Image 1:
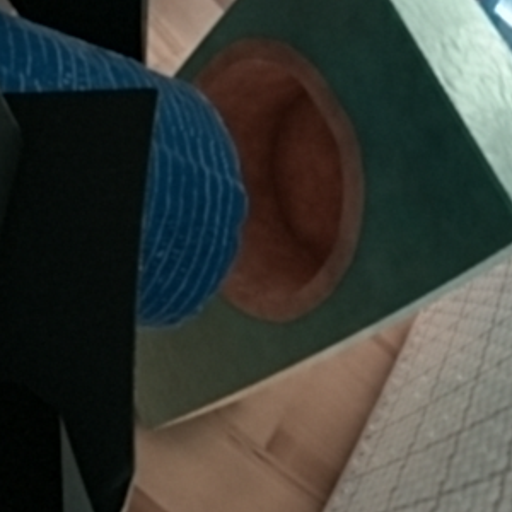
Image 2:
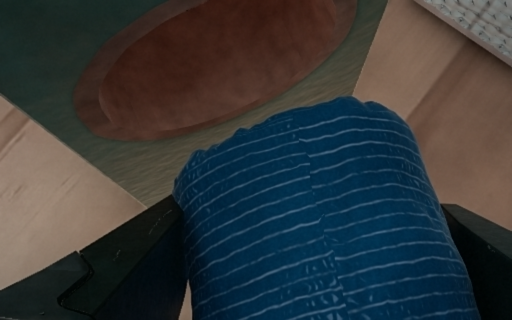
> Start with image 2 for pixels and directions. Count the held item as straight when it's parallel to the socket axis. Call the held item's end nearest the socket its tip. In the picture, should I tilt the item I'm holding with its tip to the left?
Yes
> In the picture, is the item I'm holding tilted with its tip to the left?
No
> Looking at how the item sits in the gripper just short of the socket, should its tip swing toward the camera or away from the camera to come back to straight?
Its tip should swing 10° toward the camera.
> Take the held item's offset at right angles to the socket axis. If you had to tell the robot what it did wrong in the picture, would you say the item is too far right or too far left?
I'd say it's too far right.
